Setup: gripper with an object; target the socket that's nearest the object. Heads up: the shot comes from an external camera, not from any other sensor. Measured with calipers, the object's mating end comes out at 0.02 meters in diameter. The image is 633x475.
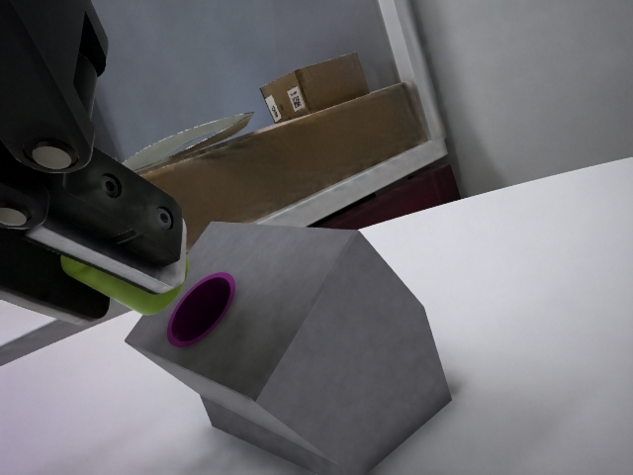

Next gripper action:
Tilt the object's rear end 7° up in the image and 9° away from the camera, pivoting on its leading end. Move the object 1.0 mm up in the image and 1.7 mm away from the camera. Then slide it straight in.
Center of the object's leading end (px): (161,281)
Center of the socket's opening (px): (200,308)
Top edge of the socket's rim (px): (225,278)
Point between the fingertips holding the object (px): (139,272)
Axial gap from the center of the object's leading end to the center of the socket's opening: 15.0 mm
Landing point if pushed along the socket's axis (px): (200,313)
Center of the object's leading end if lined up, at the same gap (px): (161,276)
